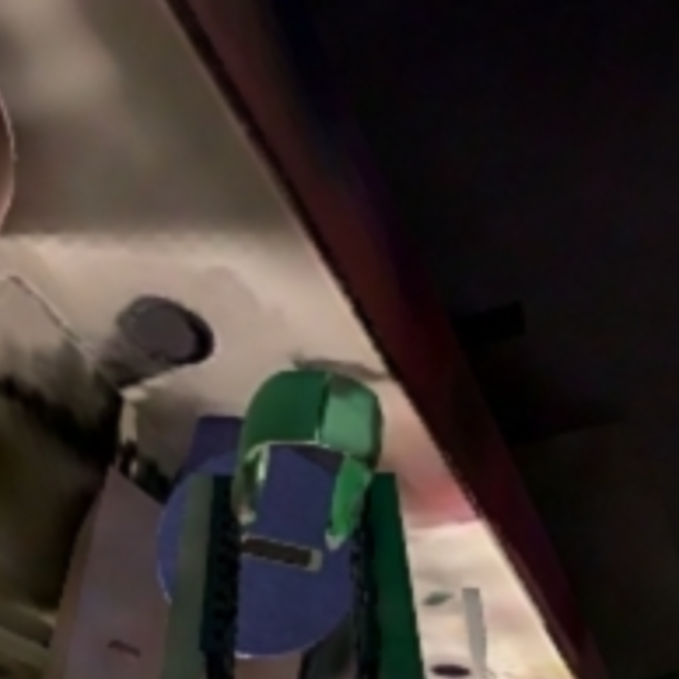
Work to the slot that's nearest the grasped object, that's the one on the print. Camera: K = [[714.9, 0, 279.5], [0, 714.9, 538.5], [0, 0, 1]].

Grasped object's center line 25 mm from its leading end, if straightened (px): [300, 527]

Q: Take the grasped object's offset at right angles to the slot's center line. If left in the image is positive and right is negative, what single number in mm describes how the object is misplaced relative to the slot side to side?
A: -4.4 mm

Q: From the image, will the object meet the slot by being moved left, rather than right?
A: Yes
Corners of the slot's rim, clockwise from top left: [219, 529], [312, 550], [308, 567], [215, 546]

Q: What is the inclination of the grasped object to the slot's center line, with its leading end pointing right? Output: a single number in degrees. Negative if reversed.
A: +5.9

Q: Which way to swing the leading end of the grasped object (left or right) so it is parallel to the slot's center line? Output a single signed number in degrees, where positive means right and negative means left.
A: -5.9
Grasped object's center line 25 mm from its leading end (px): [289, 529]
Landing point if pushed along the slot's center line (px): [278, 552]

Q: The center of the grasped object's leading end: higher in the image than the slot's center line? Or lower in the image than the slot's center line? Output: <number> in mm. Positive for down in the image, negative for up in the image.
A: +0.9
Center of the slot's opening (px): [264, 548]

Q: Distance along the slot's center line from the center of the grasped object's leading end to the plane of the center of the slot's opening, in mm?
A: Hard to tell from nearly end-on: roughly 7 to 29 mm. A side view would help.
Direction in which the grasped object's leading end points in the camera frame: [-0.02, 0.14, 0.99]
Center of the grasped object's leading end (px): [286, 543]
